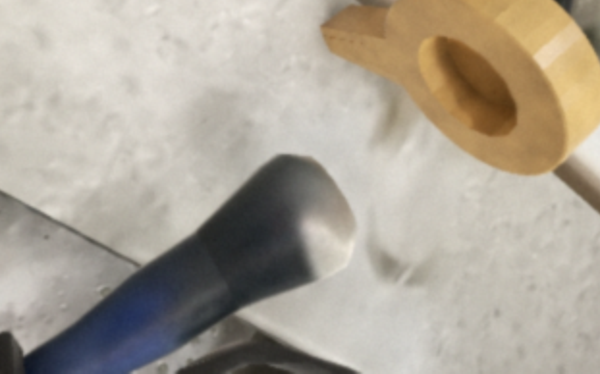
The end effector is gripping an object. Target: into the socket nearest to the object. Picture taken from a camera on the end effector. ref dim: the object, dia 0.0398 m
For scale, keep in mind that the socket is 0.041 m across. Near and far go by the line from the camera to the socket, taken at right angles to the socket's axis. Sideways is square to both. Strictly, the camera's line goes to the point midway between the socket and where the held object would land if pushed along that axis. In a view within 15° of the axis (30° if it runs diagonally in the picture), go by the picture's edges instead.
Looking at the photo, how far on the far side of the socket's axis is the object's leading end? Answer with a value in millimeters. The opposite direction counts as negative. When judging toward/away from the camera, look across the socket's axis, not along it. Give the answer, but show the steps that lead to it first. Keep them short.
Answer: Leading end at (330, 196), socket at (464, 87)
Gap along the axis ≈ 57.8 mm
Pushed straight in, it lands at (455, 90)
Its miss has a component of 8.9 px to the far side
Scale that way ≈ 1.52 px/mm
Offset = 8.9 / 1.52 = 5.9 mm
Final answer: 5.9

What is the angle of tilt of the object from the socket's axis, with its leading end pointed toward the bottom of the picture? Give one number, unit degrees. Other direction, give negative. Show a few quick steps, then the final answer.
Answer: Leading end at (330, 196)
50 mm back along its center line: (190, 285)
If it were straight, that would be at (201, 303)
The difference has a component of 21.4 px toward the top of the picture
At about 3.53 px/mm, that's 21.4 / 3.53 = 6.1 mm
Its tail end leans asin(6.1 / 50) = 7° that way, so its leading end points toward the bottom of the picture
Final answer: 7

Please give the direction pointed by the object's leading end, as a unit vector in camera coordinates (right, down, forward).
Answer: [0.85, -0.47, 0.25]

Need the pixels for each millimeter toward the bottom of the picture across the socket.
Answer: 3.1
